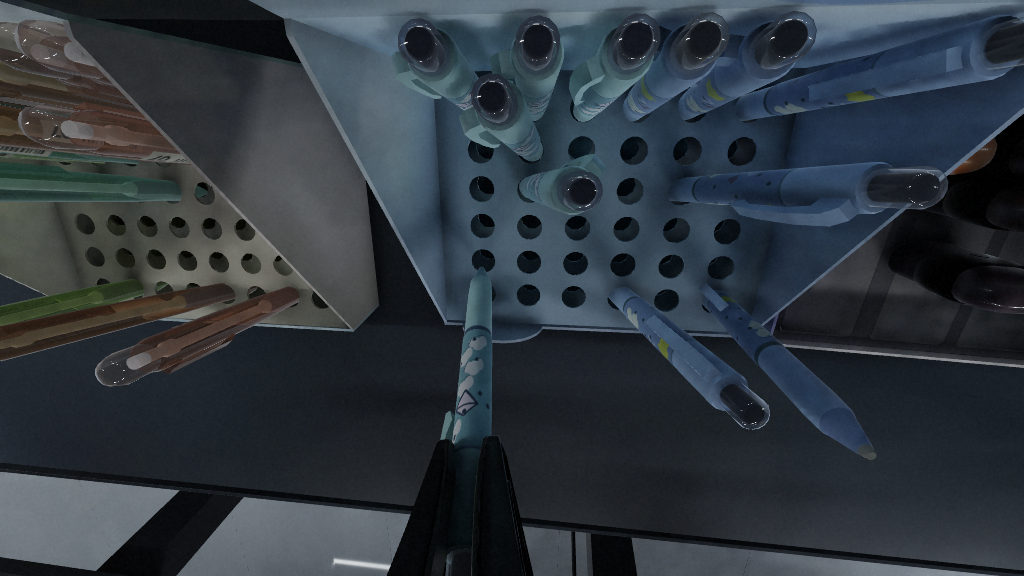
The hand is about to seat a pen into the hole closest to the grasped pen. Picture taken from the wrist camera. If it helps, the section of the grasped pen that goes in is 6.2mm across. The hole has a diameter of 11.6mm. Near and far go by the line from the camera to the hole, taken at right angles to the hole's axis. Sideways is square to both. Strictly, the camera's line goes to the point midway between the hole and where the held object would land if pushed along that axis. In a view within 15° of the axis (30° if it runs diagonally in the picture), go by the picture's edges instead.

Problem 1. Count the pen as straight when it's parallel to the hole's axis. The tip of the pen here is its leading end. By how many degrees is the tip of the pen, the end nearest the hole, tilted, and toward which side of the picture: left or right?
13° to the left
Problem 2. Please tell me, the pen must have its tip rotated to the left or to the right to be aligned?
To the right.
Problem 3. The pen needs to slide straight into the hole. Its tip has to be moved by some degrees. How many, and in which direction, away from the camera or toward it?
7 degrees, away from the camera.
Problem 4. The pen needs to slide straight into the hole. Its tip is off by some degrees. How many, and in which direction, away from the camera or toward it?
7 degrees, toward the camera.
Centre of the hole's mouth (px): (483, 260)
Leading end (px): (481, 268)
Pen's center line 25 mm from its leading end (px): (480, 298)
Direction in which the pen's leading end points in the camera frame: [-0.03, -0.55, 0.84]
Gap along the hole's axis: 5.0 mm
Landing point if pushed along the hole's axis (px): (483, 265)
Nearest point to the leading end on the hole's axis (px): (481, 264)
